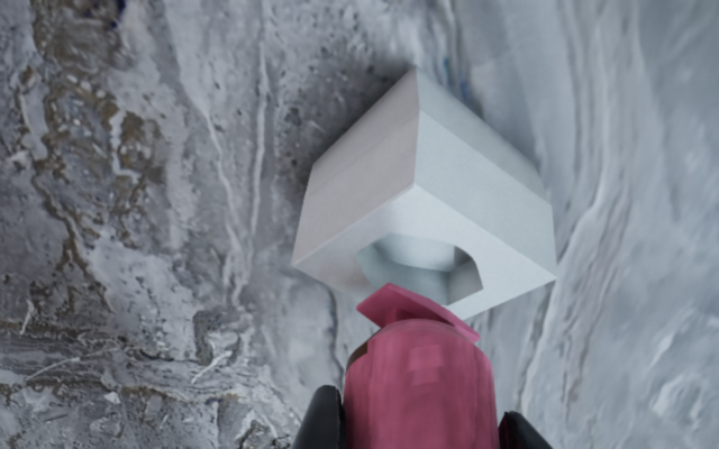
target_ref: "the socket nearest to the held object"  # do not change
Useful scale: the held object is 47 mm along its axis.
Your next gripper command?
Swing the held object's rear end 3 degrees left and 7 degrees away from the camera, pivoting on its leading end. Then slide it straight in.
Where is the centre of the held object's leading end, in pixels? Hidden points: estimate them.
(419, 316)
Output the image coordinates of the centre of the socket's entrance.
(420, 271)
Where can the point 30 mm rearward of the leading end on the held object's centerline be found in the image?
(418, 430)
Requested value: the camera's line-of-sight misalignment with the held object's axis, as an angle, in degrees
53 degrees
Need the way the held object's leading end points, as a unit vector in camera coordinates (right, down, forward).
[0.07, -0.71, 0.71]
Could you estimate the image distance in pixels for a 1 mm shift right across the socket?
4.0
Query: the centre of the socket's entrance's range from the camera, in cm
17.4 cm
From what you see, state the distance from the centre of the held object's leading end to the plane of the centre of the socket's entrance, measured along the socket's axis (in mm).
13.2 mm
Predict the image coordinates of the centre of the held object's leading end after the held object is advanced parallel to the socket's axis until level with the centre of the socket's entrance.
(422, 271)
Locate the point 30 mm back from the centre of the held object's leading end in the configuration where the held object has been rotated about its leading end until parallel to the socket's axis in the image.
(411, 437)
